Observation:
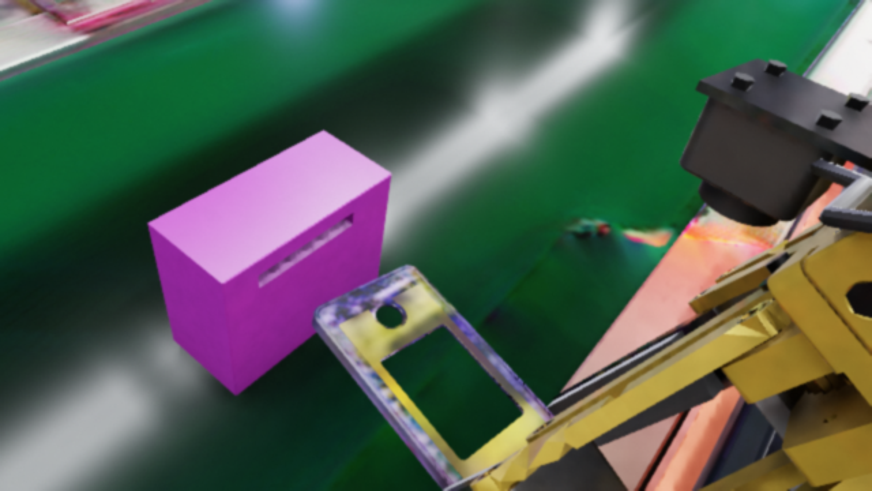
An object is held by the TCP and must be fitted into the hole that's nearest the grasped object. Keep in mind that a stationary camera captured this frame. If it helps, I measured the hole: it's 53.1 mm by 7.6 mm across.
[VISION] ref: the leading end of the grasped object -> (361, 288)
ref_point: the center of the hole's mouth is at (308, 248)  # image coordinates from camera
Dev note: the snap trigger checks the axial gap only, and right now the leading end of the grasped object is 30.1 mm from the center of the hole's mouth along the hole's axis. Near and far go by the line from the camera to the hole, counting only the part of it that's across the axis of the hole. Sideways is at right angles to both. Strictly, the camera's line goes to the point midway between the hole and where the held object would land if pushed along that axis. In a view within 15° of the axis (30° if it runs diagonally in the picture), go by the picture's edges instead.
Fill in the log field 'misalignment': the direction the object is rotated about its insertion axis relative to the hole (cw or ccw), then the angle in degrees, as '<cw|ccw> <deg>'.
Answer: cw 5
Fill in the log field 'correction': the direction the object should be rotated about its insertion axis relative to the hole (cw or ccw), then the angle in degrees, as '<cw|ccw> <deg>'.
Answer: ccw 5
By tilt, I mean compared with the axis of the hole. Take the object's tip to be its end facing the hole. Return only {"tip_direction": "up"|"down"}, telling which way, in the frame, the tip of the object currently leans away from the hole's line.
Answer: {"tip_direction": "up"}
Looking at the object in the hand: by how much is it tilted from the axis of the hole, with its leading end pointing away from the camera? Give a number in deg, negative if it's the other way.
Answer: +1
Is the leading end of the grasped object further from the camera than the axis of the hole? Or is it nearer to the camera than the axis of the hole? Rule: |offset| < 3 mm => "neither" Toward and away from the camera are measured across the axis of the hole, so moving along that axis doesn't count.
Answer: neither
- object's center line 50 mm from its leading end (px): (443, 382)
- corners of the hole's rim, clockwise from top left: (258, 275), (353, 212), (352, 224), (258, 288)
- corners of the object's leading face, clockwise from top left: (311, 308), (409, 262), (405, 272), (309, 318)
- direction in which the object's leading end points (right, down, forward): [-0.64, -0.66, 0.38]
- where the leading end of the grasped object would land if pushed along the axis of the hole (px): (308, 249)
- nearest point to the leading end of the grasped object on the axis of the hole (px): (362, 288)
